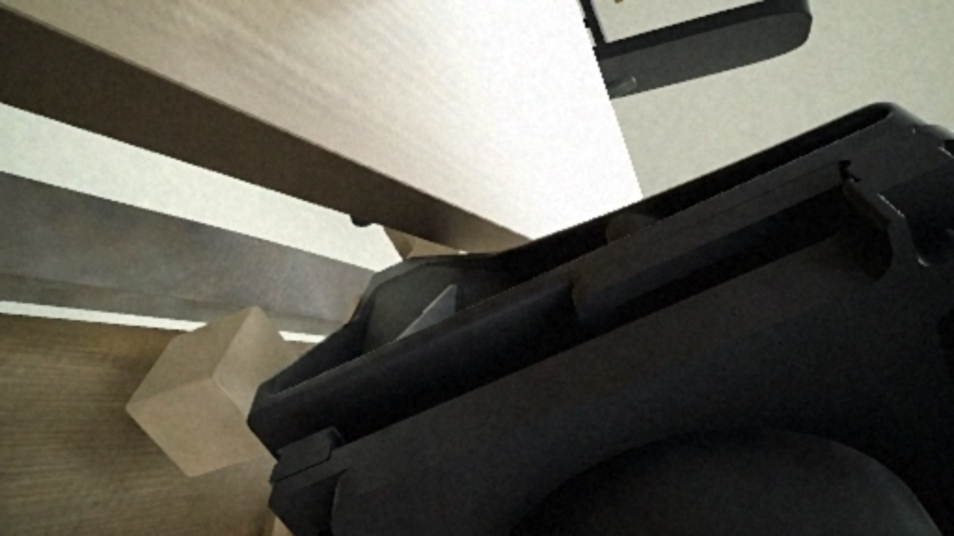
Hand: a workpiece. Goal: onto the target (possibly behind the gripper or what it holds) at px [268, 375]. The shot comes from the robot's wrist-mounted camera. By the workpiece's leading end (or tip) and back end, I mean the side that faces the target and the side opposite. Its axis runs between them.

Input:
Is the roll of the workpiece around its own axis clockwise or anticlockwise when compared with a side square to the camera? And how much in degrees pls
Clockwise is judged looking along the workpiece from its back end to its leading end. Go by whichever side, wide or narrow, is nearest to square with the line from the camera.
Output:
29° anticlockwise
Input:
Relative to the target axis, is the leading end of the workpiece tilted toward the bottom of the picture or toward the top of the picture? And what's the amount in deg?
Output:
1° up
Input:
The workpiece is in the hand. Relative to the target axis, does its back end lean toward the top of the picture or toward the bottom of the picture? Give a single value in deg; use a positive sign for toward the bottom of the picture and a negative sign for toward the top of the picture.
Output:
+1
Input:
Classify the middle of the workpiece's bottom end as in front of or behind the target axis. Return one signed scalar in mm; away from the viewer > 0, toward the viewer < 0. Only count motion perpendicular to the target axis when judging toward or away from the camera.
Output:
+16.9
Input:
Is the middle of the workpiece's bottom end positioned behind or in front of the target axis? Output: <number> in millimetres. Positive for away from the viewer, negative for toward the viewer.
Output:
+16.9
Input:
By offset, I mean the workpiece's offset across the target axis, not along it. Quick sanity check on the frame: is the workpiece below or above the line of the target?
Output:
Above
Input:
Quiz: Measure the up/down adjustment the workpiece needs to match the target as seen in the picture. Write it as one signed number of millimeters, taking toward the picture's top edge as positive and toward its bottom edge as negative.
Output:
-6.2 mm
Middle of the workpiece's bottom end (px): (395, 304)
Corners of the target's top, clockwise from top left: (256, 300), (314, 375), (280, 456), (212, 375)
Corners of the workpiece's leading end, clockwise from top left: (392, 204), (439, 280), (399, 423), (336, 335)
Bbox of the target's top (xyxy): [212, 300, 314, 456]
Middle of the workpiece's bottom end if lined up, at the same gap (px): (375, 337)
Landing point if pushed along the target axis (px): (294, 341)
